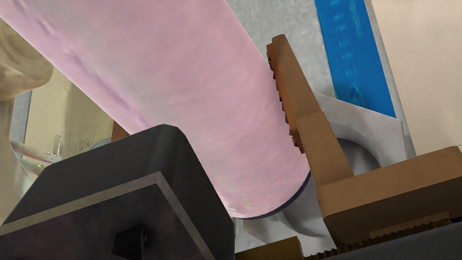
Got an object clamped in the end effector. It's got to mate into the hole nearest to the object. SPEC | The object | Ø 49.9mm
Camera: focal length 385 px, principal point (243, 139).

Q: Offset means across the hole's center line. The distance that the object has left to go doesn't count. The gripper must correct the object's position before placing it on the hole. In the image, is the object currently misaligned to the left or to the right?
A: To the left
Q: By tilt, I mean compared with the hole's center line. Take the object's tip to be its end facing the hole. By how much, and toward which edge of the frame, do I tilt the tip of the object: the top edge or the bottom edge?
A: 9° toward the top edge
